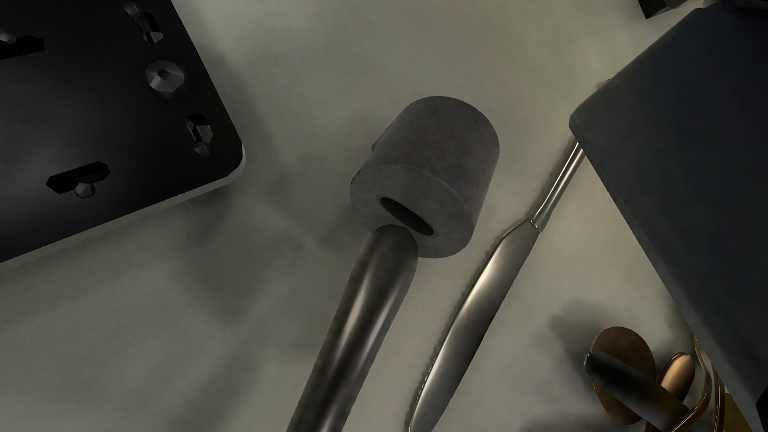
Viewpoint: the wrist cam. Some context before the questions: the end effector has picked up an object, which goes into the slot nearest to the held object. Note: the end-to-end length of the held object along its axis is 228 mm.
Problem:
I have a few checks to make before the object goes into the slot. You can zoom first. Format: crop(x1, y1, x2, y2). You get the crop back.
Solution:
crop(260, 142, 550, 432)
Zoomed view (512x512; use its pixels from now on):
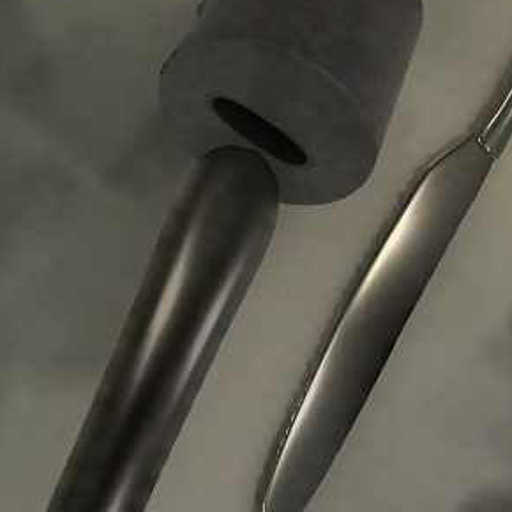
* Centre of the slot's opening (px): (259, 132)
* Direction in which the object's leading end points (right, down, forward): [0.35, -0.73, 0.59]
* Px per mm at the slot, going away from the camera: 3.6
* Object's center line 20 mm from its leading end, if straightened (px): (201, 251)
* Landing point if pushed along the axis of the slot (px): (258, 142)
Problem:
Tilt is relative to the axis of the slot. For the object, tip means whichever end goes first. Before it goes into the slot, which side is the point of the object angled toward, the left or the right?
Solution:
It's angled toward the left.
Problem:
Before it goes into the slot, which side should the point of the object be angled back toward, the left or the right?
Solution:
It should be angled back toward the right.
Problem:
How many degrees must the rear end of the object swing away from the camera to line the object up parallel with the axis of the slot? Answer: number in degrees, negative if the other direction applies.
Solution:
0
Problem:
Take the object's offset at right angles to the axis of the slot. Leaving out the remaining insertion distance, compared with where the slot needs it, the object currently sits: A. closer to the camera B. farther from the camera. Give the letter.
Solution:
B
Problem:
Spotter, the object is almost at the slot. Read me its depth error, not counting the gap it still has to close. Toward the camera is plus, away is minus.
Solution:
-3 mm
